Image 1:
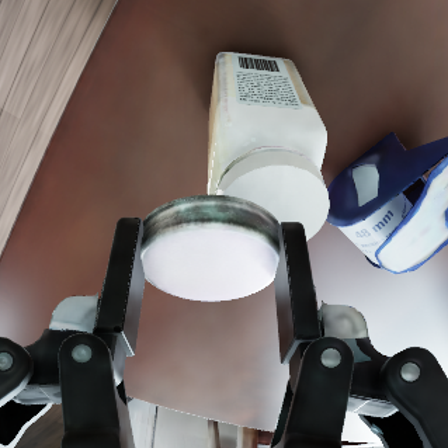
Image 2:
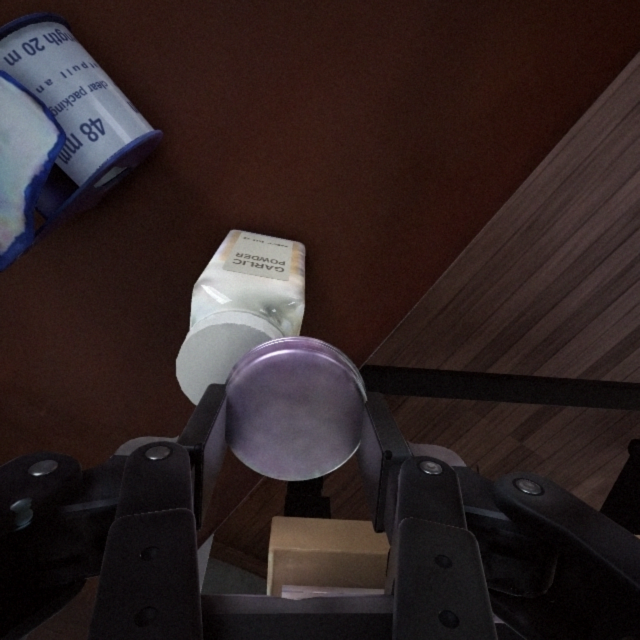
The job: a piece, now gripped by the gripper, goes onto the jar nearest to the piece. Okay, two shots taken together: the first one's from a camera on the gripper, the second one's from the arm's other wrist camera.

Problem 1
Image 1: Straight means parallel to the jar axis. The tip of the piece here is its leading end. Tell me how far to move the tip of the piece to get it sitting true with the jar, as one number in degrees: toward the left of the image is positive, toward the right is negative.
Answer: 2°
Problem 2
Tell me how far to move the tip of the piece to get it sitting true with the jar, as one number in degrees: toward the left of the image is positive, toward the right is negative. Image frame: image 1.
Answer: 2°
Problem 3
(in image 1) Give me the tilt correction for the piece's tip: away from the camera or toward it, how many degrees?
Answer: Away from the camera, 11°
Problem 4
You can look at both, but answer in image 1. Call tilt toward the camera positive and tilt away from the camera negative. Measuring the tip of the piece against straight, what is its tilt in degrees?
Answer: +11°
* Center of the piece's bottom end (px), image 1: (210, 240)
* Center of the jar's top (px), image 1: (273, 212)
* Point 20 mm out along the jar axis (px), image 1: (280, 253)
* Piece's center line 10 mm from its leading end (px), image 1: (209, 267)
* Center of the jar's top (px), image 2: (233, 374)
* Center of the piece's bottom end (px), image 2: (295, 402)
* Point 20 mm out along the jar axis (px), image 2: (223, 411)
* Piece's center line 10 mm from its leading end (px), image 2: (295, 418)
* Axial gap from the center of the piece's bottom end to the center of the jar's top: 13.5 mm
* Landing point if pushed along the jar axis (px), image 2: (296, 378)
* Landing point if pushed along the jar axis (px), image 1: (210, 213)
